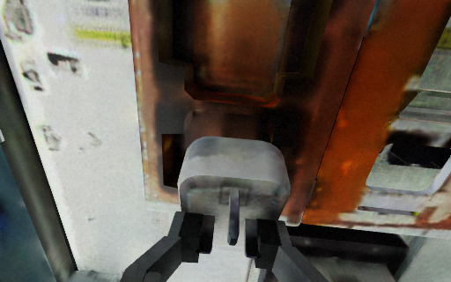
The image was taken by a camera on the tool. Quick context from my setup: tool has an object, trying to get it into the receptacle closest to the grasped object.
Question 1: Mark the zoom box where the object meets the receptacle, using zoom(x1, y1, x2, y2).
zoom(110, 52, 340, 282)
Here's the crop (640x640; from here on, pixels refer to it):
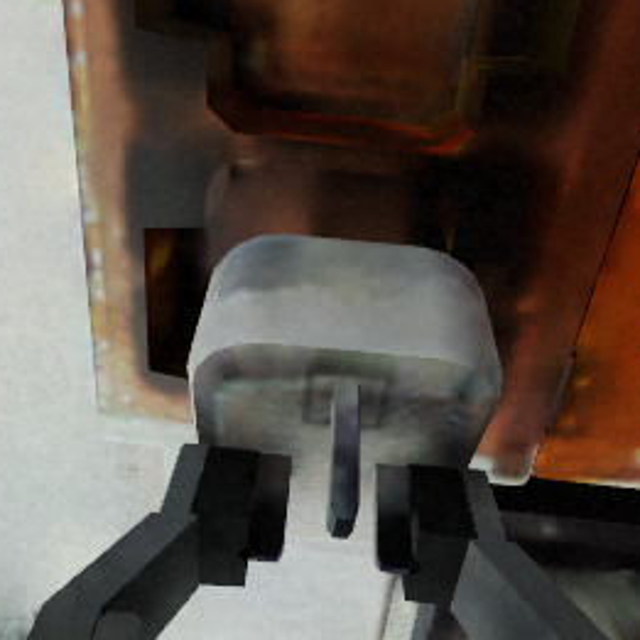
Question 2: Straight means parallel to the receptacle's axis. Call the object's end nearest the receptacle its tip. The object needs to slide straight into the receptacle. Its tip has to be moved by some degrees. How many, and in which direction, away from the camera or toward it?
15 degrees, away from the camera.
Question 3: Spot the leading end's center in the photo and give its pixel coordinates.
(335, 358)
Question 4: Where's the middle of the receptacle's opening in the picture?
(316, 322)
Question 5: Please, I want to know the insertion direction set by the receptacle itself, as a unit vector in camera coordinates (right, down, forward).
[0.05, -0.42, 0.91]
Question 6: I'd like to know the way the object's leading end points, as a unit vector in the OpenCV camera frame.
[0.05, -0.64, 0.76]
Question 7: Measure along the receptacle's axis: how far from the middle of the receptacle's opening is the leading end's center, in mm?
15 mm
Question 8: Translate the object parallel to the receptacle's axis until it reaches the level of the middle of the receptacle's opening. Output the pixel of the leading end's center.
(336, 323)
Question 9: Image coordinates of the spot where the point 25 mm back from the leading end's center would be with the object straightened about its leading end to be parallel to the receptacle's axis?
(331, 431)
